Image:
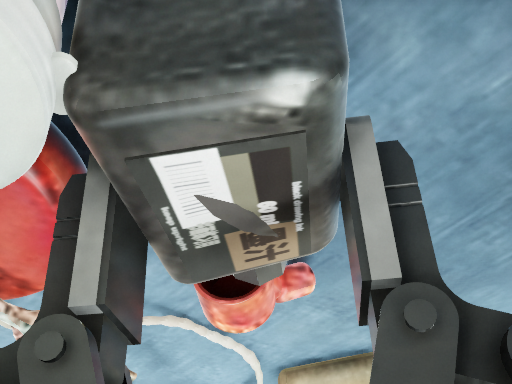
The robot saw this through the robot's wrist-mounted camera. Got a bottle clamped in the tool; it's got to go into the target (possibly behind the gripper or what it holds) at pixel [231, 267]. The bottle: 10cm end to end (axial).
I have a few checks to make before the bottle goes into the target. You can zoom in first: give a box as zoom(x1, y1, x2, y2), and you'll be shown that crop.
zoom(110, 60, 380, 330)
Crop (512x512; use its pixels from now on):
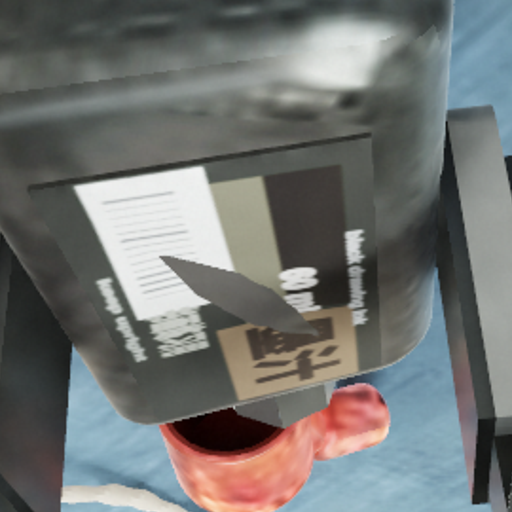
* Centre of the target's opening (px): (229, 393)
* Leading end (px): (280, 368)
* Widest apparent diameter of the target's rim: 132 px
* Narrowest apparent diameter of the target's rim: 113 px
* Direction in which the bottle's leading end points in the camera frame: [0.10, 0.46, 0.88]
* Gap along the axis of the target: 5.0 mm
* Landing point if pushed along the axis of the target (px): (283, 384)
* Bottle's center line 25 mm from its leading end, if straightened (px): (263, 276)
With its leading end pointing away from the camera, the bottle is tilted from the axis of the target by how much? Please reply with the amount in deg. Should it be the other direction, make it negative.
+10
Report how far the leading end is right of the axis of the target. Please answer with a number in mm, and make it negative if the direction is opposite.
+8.8
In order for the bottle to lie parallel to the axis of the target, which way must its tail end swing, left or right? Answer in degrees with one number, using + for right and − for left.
+2
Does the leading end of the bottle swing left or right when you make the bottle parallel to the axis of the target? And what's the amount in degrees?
2 degrees left
